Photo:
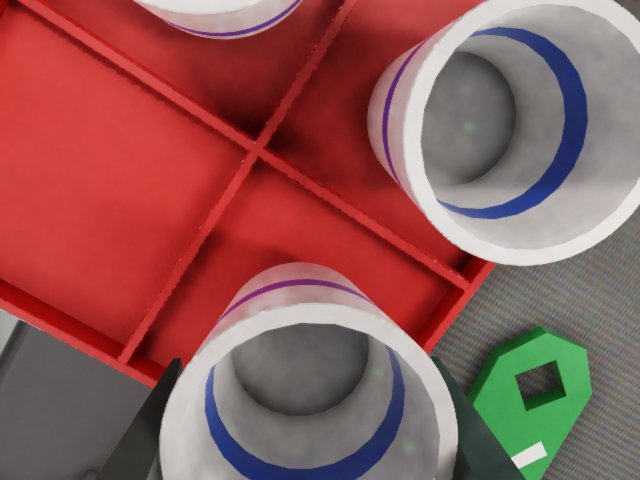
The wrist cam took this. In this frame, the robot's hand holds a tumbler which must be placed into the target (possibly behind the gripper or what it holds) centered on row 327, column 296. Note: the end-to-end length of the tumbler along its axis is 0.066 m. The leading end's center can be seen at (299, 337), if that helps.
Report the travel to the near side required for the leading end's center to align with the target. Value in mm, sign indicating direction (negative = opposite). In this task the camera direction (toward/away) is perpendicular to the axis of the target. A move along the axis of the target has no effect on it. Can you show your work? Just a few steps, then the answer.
Leading end at (299, 337), target at (296, 327)
Gap along the axis ≈ 9.3 mm
Pushed straight in, it lands at (297, 324)
Its miss has a component of 3.2 px to the near side
Scale that way ≈ 3.03 px/mm
Offset = 3.2 / 3.03 = 1.1 mm
=> -1.1
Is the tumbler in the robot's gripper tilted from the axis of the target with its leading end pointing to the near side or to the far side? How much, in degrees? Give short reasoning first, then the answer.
If it were straight, the tumbler would be seen about 24° from end-on
It's seen about 17° from end-on
Its rear end leans 24 - 17 = 7° to the near side, so its leading end points to the far side
=> 7 degrees to the far side
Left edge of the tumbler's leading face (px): (222, 345)
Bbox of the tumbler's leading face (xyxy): [222, 261, 374, 409]
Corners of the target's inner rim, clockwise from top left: (258, 156), (466, 291), (329, 473), (124, 364)
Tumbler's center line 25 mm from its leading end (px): (302, 367)
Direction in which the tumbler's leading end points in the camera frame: [-0.07, -0.12, 0.99]
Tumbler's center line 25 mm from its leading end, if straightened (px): (303, 379)
